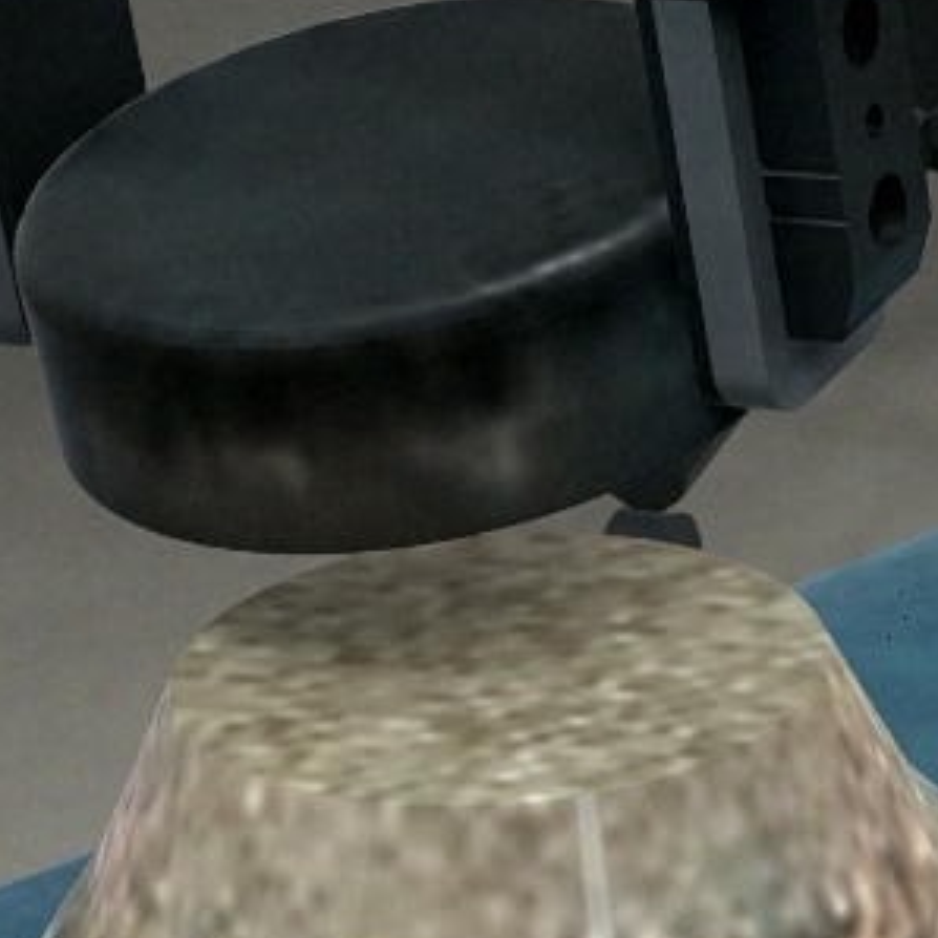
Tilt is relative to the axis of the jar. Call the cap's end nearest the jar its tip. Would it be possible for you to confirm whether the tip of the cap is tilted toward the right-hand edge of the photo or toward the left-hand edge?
It is tilted toward the right-hand edge.

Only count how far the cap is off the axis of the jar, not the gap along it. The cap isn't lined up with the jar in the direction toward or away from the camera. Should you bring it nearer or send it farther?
Nearer

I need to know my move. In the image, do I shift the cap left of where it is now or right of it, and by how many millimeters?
Right of it, 3 mm

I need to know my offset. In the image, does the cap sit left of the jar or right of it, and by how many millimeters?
Left of it, 3 mm

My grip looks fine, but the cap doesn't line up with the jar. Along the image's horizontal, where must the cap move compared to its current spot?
To the right of it.

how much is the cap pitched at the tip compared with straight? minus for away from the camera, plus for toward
-5.5°

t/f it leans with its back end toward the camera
true
